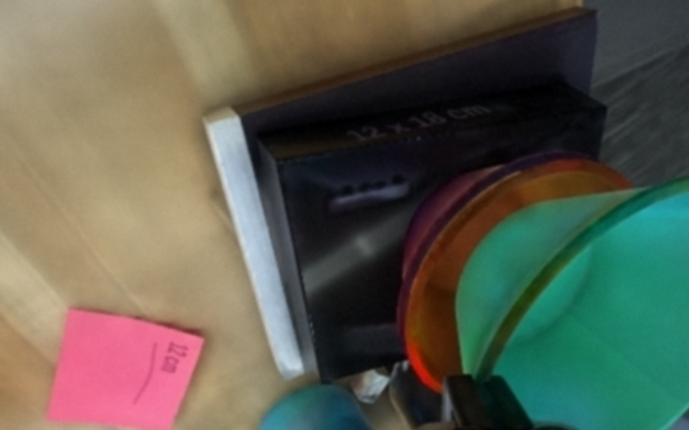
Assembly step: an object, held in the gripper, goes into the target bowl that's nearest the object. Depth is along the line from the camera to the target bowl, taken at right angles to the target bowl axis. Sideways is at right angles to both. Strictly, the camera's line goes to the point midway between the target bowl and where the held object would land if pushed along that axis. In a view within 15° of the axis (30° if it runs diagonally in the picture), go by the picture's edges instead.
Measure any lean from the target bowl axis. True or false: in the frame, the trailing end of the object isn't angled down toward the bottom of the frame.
True
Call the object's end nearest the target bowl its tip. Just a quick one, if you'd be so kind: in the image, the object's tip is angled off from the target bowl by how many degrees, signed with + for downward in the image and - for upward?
+3°
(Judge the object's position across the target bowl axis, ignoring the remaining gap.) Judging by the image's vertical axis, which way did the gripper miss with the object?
Up
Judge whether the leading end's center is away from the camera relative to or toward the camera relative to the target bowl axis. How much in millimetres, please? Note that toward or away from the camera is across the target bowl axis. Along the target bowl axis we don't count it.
26.6 mm toward
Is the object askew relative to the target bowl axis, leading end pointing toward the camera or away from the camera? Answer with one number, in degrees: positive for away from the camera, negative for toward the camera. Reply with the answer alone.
-1
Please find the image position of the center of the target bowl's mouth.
(531, 296)
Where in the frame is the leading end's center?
(523, 277)
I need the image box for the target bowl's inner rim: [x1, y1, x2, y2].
[416, 171, 636, 394]
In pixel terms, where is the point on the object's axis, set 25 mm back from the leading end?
(564, 309)
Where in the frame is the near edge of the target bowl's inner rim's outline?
(458, 232)
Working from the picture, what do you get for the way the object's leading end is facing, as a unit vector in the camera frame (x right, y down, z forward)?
[-0.42, -0.55, 0.72]
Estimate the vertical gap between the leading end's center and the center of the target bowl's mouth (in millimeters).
12.6
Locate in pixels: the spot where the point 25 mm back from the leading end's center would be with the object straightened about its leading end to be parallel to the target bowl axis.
(562, 311)
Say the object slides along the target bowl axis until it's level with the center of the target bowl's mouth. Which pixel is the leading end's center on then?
(505, 261)
